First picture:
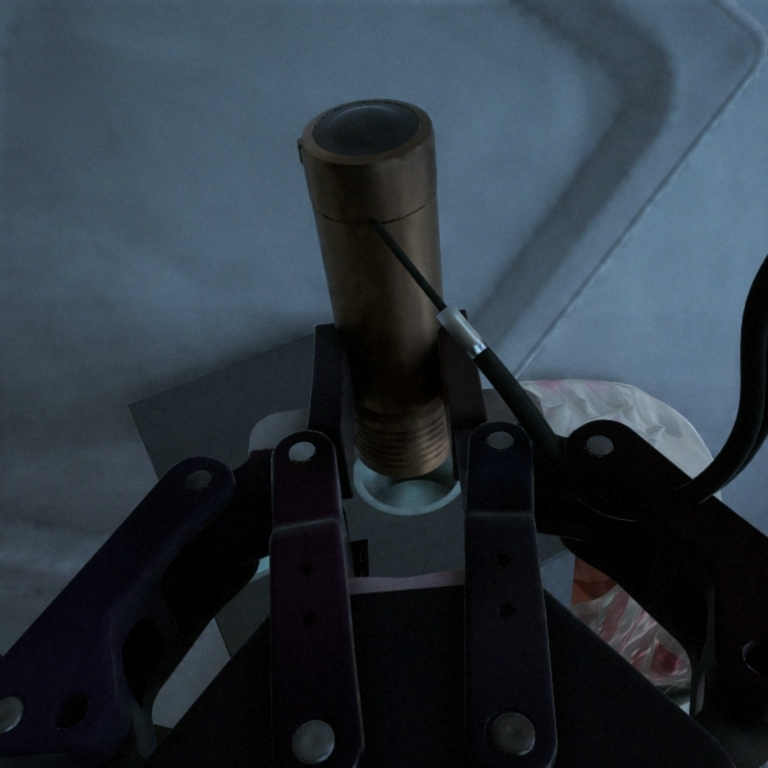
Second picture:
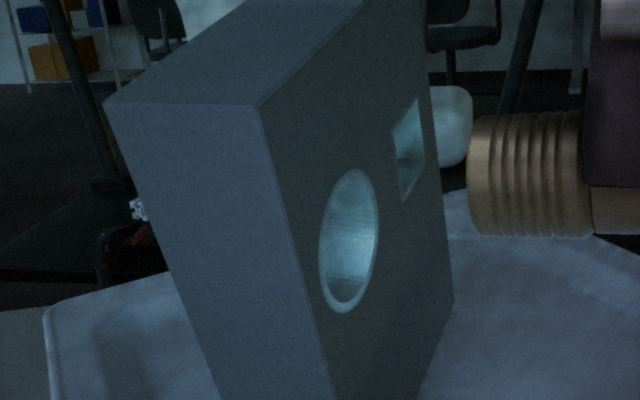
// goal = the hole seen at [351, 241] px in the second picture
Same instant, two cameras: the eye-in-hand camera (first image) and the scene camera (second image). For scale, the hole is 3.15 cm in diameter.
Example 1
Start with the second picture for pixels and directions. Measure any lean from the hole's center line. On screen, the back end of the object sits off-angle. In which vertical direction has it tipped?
Up

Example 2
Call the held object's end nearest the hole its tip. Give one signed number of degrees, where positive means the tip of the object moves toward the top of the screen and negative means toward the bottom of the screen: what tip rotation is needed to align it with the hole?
4.9

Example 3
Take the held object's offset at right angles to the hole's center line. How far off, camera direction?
3.5 mm too close to the camera.

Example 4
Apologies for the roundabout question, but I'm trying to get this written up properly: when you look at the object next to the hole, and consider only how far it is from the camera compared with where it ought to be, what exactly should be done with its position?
Move it farther from the camera

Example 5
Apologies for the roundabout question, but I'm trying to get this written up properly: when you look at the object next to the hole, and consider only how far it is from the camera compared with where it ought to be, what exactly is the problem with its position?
It's too close to the camera

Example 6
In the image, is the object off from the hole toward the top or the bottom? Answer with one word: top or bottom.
top

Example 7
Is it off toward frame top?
Yes
